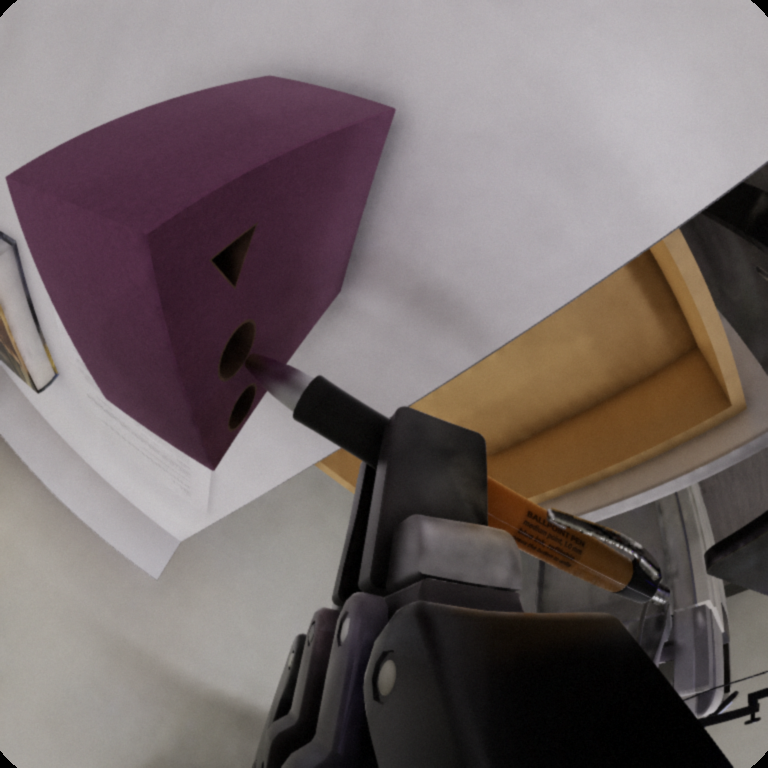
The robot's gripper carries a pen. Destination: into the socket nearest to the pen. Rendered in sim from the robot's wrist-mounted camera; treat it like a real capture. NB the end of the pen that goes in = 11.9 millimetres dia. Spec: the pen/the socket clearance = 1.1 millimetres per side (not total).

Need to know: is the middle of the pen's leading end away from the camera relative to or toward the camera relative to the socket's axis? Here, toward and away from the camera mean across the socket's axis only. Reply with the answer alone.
Away

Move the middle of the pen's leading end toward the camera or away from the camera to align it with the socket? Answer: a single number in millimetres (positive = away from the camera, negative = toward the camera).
-5

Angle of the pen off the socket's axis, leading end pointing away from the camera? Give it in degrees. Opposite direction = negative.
3

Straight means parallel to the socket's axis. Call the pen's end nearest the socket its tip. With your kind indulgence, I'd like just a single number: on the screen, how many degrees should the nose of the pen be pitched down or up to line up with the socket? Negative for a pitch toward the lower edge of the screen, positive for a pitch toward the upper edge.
-5°

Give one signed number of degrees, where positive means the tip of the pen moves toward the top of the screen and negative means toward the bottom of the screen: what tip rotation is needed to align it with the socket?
-5

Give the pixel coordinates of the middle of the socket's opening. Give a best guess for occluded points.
(237, 350)

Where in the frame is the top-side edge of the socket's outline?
(252, 323)

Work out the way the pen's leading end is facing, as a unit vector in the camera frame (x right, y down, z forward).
[-0.86, -0.52, 0.05]

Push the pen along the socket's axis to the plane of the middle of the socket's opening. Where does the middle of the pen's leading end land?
(243, 356)
